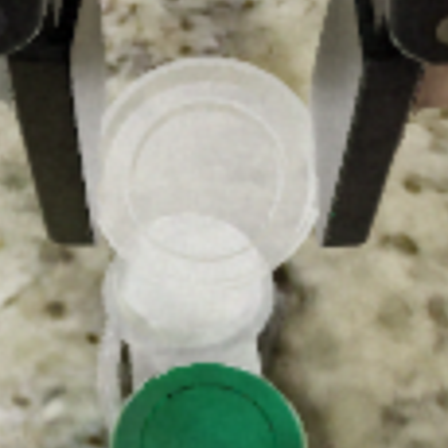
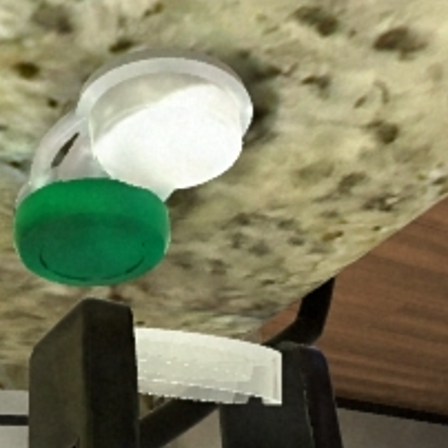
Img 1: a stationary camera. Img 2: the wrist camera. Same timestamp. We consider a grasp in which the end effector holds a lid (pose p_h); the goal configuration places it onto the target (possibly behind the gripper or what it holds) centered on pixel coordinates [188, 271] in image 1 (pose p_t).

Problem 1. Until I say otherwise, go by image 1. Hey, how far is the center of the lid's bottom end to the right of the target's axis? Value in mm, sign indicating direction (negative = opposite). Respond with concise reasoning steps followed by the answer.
Leading end at (206, 182), target at (188, 271)
Gap along the axis ≈ 34.5 mm
Pushed straight on, it lands at (202, 296)
Its miss has a component of 14.1 px to the right
Scale that way ≈ 5.58 px/mm
Offset = 14.1 / 5.58 = 2.5 mm
Answer: 2.5

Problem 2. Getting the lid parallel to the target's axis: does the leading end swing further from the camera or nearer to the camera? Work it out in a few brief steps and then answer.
Leading end at (206, 182)
10 mm back along its center line: (208, 162)
If it were straight, that would be at (208, 137)
The difference has a component of 21.7 px nearer to the camera
At about 6.11 px/mm, that's 21.7 / 6.11 = 3.6 mm
Its tail end leans asin(3.6 / 10) = 21° that way, so its leading end points further from the camera
Answer: nearer

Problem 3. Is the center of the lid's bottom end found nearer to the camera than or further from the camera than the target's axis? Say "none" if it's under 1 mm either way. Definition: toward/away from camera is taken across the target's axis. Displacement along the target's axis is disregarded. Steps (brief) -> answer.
Image 1: leading end at (206, 182), target at (188, 271)
Image 2: leading end at (180, 344), target at (167, 150)
Let g be the gap along the axis, d the offset away from image 1's camera, and s the offset to the right in image 1
s ≈ 2.5 mm
In image 1 it looks 12.4 mm out along the axis: 0.49 g + 0.87 d - 0.02 s = 12.4
In image 2 it looks 30.6 mm out along the axis: 0.79 g - 0.5 d + 0.36 s = 30.6
Solving: g = 34.4 mm, d = -5.1 mm
Answer: nearer
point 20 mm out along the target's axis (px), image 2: (176, 246)
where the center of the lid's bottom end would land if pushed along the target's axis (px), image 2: (164, 169)
